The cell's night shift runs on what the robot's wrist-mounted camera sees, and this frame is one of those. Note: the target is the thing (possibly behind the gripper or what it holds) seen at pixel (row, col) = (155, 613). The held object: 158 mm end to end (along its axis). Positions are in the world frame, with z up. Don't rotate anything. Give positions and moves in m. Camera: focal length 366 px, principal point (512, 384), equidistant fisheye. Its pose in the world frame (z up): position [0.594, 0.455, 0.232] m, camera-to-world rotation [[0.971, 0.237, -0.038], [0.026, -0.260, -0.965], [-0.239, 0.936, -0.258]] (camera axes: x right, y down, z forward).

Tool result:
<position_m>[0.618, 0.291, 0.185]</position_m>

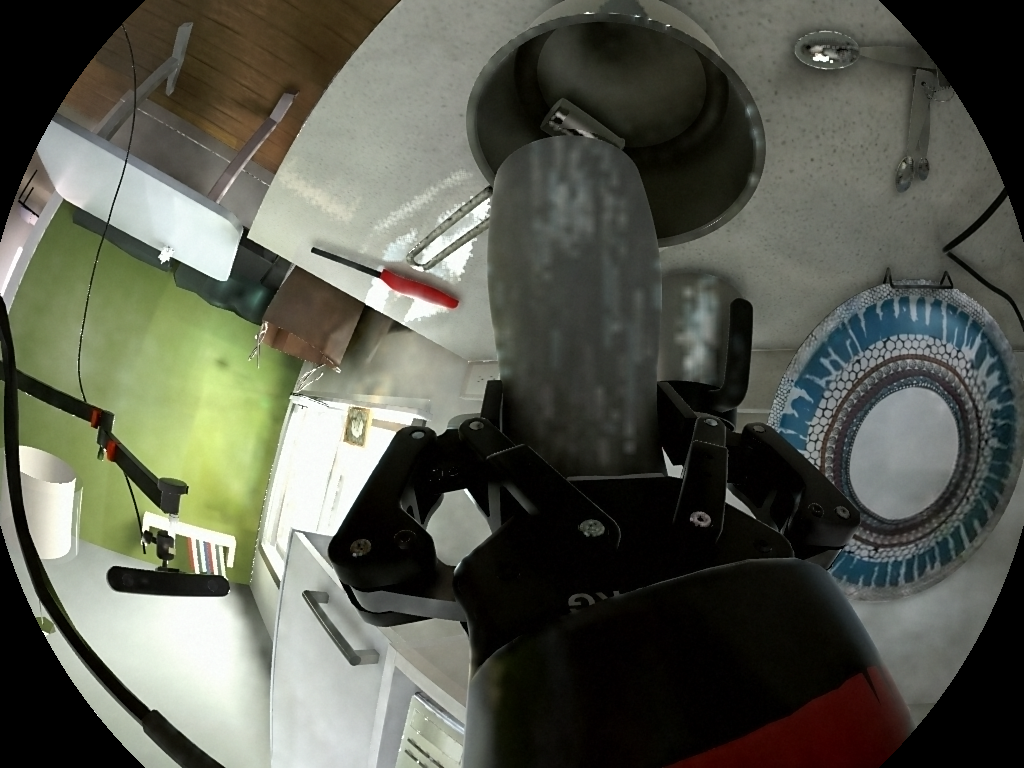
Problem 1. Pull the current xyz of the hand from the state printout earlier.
[0.618, 0.291, 0.185]

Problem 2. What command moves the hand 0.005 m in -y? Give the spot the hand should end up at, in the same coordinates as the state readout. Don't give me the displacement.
[0.618, 0.286, 0.185]

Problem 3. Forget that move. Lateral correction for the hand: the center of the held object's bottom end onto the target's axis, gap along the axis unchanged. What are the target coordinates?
[0.640, 0.303, 0.185]
